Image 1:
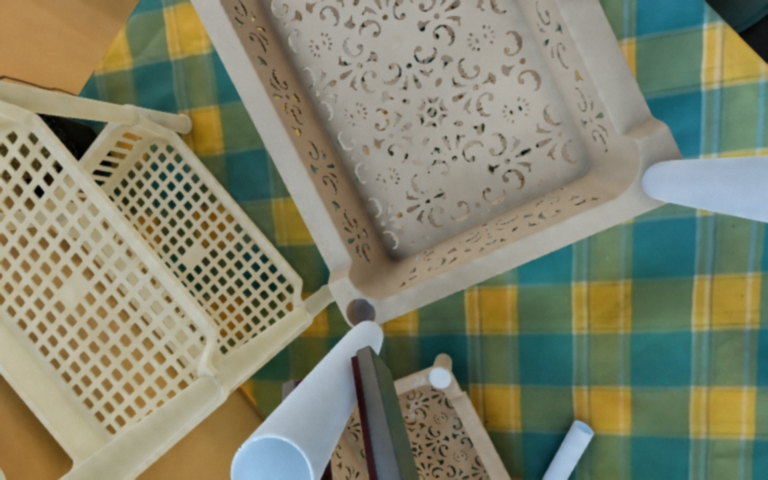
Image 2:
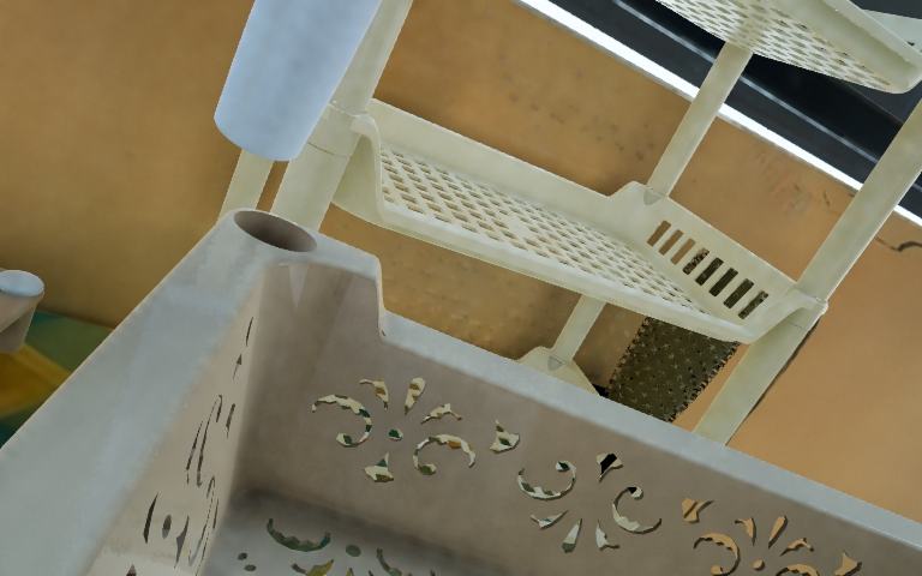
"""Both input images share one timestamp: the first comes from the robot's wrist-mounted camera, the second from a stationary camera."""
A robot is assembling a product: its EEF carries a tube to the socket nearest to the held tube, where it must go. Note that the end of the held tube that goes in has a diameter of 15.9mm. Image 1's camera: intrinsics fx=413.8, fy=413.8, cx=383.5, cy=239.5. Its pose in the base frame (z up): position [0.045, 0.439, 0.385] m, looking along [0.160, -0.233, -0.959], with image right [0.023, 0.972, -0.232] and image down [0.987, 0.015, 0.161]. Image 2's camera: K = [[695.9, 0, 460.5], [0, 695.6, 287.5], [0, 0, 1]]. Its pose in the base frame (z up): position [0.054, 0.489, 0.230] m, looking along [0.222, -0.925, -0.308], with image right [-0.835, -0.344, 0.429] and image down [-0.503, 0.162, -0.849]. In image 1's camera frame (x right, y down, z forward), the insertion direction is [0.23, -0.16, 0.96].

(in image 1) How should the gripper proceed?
Tilt the tube's rear end 6.1° left and 8.8° down in the image, pivoting on its leading end. Move the tube 9 mm left and 5 mm up in the image. Then slide it straight in.
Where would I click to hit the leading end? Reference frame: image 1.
[368, 335]
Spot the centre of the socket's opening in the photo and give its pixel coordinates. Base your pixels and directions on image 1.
[360, 313]
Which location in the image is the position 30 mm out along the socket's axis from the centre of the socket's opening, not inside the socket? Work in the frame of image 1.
[342, 334]
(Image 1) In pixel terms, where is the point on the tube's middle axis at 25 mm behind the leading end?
[358, 349]
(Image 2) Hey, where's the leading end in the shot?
[256, 136]
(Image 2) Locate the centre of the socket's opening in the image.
[276, 231]
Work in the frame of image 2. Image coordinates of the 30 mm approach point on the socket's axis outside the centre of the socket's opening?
[335, 83]
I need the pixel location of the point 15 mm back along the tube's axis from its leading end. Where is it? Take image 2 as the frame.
[291, 59]
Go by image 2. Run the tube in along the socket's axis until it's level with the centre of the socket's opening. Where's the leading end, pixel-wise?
[225, 221]
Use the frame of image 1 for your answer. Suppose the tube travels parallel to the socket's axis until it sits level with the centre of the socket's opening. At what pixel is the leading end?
[376, 323]
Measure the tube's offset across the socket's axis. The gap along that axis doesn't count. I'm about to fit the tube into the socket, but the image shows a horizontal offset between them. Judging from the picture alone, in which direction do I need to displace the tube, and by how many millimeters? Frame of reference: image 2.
Right, 9 mm.
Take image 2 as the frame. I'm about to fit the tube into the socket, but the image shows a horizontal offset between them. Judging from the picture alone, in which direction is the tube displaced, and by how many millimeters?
Left, 9 mm.
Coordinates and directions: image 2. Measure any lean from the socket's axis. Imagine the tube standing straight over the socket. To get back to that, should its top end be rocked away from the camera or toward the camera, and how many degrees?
Away from the camera, 10.0 degrees.
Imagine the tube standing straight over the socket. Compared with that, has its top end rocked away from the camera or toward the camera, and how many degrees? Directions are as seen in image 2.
Toward the camera, 10.0 degrees.
